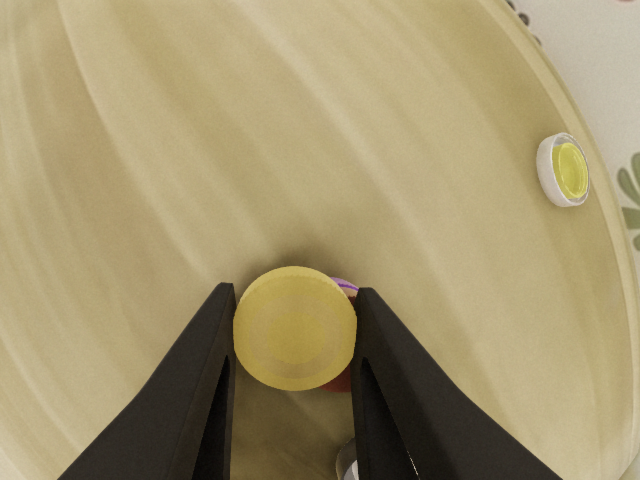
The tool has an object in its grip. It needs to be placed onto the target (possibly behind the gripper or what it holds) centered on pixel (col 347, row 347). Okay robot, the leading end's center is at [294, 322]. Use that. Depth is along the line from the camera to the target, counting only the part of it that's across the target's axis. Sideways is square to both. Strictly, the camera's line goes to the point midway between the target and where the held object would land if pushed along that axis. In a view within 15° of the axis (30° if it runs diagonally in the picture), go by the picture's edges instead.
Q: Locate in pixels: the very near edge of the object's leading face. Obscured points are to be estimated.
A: [271, 270]
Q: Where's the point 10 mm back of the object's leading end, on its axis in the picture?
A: [295, 338]
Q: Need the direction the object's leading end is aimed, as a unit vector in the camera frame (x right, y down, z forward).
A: [-0.12, -0.11, 0.99]
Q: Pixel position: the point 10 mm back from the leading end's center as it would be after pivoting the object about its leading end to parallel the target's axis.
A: [296, 334]
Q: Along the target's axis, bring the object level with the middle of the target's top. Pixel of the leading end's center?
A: [293, 319]
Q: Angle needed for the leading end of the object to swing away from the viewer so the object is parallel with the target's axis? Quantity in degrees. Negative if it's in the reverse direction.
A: 6
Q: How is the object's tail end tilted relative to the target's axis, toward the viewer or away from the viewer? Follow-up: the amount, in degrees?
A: 6 deg away
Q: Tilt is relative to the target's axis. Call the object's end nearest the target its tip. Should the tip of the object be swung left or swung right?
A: It should be swung left.
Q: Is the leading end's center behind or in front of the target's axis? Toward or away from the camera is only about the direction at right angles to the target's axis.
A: in front
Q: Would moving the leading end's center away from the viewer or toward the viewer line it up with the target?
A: away
